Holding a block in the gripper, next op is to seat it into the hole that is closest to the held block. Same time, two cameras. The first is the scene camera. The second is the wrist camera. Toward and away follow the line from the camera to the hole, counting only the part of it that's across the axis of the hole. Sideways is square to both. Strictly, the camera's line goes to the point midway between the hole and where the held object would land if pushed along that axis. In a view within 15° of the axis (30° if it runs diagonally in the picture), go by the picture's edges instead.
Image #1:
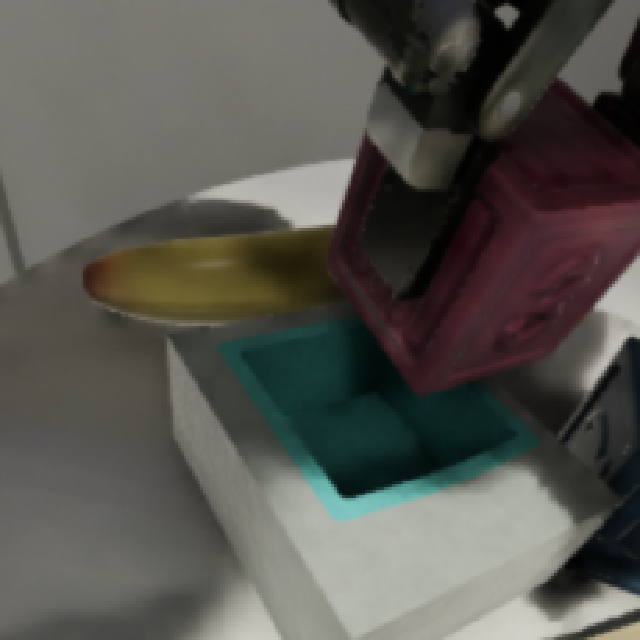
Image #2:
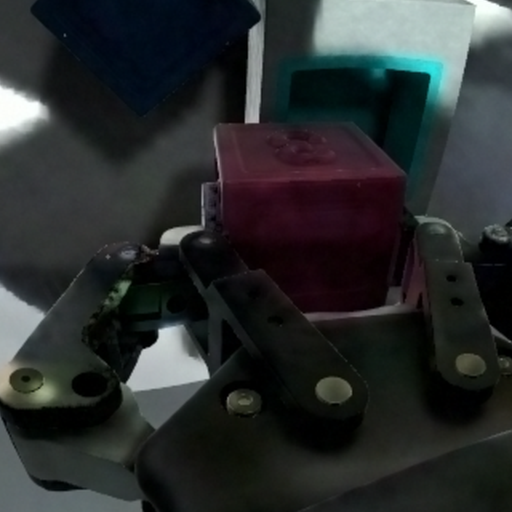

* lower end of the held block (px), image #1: (436, 313)
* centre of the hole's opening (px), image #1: (377, 394)
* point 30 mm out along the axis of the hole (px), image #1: (408, 295)
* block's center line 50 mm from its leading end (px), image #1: (534, 142)
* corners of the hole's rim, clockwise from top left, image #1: (237, 350), (399, 318), (523, 439), (346, 505)
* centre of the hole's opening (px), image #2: (354, 137)
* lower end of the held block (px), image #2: (282, 187)
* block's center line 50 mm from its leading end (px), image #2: (310, 256)
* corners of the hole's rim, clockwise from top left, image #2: (291, 66), (432, 69), (403, 194), (278, 199)
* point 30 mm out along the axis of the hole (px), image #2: (379, 179)
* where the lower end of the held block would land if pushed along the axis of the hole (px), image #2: (278, 173)
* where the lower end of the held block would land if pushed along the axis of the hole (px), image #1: (426, 340)
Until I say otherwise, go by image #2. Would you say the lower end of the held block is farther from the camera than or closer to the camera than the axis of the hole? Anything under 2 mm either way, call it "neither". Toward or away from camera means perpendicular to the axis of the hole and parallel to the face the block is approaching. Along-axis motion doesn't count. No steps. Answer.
neither
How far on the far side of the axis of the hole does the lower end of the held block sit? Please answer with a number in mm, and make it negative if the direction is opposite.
1
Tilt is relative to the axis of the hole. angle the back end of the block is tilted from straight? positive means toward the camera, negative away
+10°
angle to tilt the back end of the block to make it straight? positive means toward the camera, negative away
-10°
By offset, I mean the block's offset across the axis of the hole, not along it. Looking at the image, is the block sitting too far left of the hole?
Yes
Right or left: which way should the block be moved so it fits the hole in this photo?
right
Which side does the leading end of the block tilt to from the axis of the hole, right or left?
left
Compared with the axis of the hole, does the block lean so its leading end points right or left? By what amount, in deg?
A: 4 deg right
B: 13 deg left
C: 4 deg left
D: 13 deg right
C
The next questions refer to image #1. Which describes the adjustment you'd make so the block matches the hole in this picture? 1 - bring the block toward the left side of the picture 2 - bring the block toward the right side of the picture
1
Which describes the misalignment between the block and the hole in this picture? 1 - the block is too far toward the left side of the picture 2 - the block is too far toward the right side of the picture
2
